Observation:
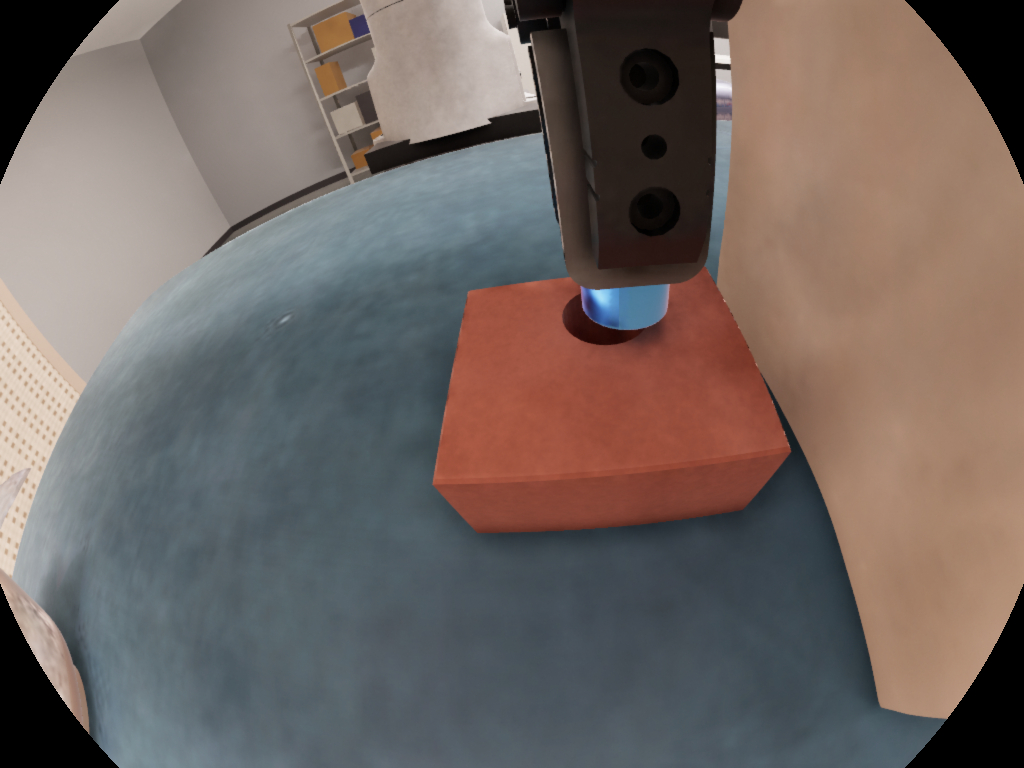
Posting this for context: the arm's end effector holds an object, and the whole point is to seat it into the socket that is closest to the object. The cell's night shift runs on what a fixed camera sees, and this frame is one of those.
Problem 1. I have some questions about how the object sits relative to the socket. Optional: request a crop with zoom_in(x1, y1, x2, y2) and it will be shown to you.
zoom_in(510, 210, 730, 430)
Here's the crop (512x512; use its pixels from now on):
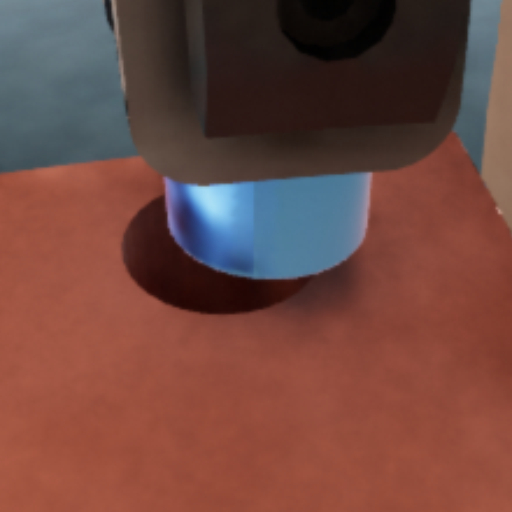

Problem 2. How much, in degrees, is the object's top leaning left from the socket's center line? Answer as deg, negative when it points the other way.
0

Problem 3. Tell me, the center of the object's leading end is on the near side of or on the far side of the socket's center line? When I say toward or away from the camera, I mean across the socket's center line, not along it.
near side

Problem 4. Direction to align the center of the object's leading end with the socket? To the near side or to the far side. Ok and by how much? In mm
far side, 1.3 mm

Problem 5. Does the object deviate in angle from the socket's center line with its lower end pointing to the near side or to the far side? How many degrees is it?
near side, 5 degrees

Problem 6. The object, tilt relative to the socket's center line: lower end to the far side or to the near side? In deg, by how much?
near side, 5 degrees

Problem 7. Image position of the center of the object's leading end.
[267, 220]

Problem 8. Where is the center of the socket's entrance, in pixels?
[222, 242]

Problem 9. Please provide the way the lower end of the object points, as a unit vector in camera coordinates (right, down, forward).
[0.18, 0.69, 0.70]

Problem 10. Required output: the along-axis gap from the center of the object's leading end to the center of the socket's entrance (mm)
3.6 mm

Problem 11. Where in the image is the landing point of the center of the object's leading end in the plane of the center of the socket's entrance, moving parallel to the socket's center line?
[267, 251]
